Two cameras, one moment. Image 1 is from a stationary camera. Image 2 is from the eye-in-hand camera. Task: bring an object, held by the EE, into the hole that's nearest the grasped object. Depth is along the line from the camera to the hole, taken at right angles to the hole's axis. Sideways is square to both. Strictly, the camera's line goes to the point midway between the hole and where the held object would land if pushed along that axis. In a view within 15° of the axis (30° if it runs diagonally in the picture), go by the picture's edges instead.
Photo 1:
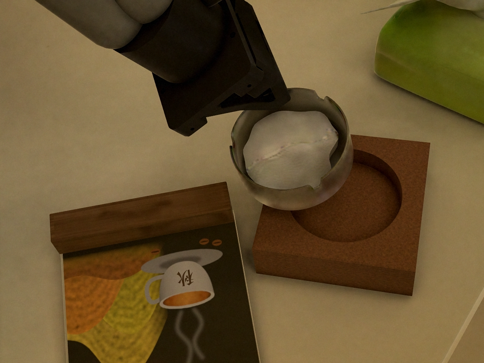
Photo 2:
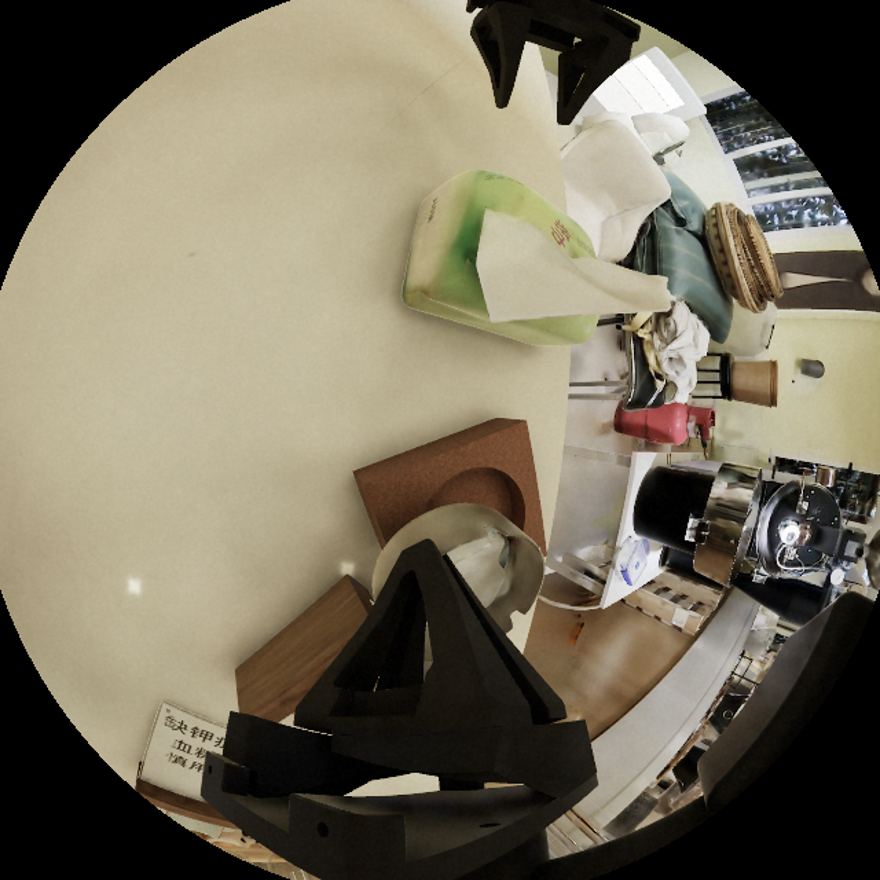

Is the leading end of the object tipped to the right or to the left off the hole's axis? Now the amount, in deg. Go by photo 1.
right, 7°
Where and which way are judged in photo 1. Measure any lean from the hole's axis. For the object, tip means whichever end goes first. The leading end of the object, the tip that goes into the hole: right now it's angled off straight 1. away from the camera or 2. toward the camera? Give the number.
1
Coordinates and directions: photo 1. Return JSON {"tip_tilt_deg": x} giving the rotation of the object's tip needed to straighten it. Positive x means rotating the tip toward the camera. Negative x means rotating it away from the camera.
{"tip_tilt_deg": 7}
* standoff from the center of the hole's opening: 28.0 mm
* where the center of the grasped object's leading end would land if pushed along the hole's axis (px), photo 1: x=297, y=183
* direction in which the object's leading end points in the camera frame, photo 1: [0.22, 0.48, 0.85]
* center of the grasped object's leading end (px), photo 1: x=295, y=159
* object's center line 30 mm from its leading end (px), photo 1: x=288, y=137
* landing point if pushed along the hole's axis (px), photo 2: x=426, y=548
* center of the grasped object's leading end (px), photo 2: x=447, y=569
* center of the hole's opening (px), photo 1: x=344, y=193
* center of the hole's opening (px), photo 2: x=475, y=530
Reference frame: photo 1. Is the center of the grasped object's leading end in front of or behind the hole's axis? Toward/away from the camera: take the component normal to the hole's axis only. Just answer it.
behind
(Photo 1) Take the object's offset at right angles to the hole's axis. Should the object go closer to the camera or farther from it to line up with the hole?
Closer
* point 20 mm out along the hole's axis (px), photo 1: x=344, y=176
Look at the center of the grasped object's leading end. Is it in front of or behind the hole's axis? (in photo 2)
in front
